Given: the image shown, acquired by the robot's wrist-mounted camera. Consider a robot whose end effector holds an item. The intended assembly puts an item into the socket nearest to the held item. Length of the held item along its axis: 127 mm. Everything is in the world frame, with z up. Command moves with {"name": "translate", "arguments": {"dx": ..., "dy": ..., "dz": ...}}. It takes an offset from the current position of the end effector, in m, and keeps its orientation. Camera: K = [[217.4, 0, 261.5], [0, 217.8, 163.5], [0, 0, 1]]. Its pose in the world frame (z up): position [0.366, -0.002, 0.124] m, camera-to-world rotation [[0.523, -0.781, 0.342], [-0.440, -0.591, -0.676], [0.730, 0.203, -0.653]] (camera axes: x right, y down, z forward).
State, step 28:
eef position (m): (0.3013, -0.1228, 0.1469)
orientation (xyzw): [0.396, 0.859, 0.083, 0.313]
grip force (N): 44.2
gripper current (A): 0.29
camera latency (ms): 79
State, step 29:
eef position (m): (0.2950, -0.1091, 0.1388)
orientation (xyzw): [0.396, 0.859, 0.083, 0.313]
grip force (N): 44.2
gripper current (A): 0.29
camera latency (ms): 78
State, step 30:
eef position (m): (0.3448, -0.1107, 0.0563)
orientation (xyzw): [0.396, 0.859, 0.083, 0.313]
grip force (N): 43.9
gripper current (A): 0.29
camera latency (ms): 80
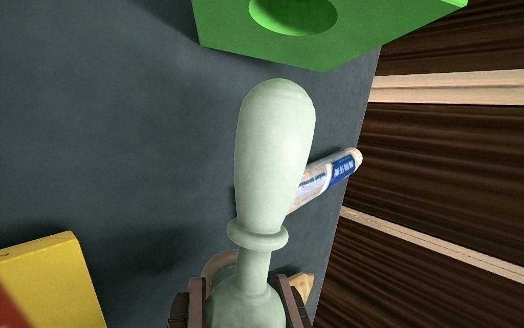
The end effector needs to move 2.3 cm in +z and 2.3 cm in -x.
{"name": "translate", "arguments": {"dx": -0.0230, "dy": 0.0000, "dz": 0.0230}}
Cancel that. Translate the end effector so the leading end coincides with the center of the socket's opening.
{"name": "translate", "arguments": {"dx": 0.0147, "dy": 0.0166, "dz": 0.0028}}
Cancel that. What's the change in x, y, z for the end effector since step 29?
(0.0498, -0.0016, -0.0825)
